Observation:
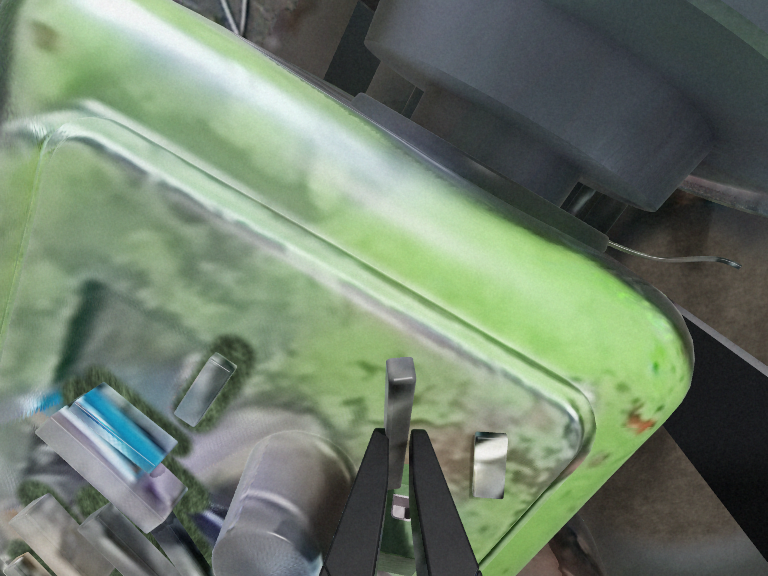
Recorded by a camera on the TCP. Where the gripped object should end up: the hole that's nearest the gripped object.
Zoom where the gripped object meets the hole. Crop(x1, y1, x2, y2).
crop(350, 440, 450, 540)
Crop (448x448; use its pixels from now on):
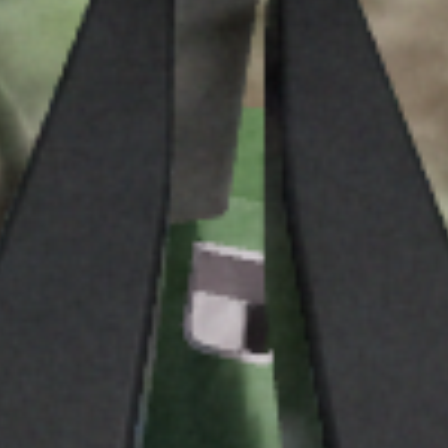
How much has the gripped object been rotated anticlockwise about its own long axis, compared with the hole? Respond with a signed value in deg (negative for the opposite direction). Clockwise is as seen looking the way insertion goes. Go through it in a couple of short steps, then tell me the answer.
Across its leading end, its midline runs from (147, 188) to (226, 180)
Matched to the hole, that would run from (147, 177) to (226, 191)
So it's rolled about 15° anticlockwise
Final answer: 15
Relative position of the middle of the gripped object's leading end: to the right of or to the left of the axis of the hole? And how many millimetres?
Left, 6.4 mm
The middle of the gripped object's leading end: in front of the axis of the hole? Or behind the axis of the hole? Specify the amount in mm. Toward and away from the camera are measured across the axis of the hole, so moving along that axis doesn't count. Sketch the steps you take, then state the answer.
Leading end at (186, 184), hole at (238, 303)
Gap along the axis ≈ 8.4 mm
Pushed straight in, it lands at (177, 218)
Its miss has a component of 56.1 px away from the viewer
Scale that way ≈ 13.51 px/mm
Offset = 56.1 / 13.51 = 4.2 mm
Final answer: Behind, 4.2 mm
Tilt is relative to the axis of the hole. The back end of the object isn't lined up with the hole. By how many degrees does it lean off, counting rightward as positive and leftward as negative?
-3°
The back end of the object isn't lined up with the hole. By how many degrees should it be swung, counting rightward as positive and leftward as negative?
+3°
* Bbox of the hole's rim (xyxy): [188, 249, 286, 358]
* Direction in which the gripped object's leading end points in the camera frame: [-0.02, 0.65, 0.76]
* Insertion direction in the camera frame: [-0.07, 0.65, 0.76]
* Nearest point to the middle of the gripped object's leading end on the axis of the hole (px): (250, 272)
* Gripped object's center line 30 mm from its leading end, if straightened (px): (227, 34)
